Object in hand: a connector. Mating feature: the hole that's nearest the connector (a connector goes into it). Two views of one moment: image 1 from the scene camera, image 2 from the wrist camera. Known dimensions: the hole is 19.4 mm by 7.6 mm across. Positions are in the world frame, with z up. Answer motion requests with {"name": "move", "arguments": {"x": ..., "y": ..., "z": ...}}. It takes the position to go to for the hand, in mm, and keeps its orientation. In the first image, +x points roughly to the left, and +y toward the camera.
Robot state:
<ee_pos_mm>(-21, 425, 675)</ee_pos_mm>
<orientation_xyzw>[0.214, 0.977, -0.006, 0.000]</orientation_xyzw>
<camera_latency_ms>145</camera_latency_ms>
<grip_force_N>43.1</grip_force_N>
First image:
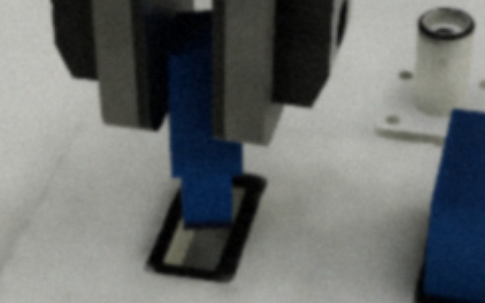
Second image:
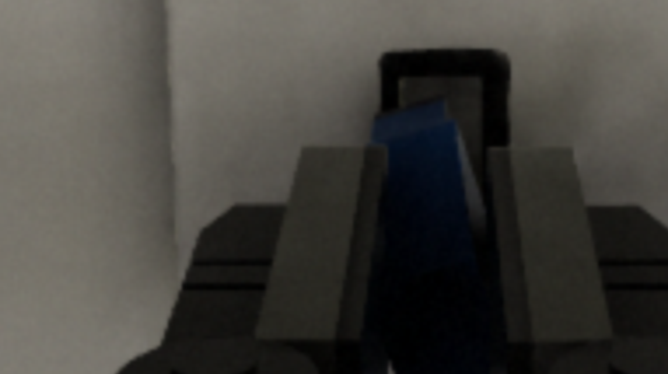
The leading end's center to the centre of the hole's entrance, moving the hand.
{"name": "move", "arguments": {"x": -21, "y": 426, "z": 669}}
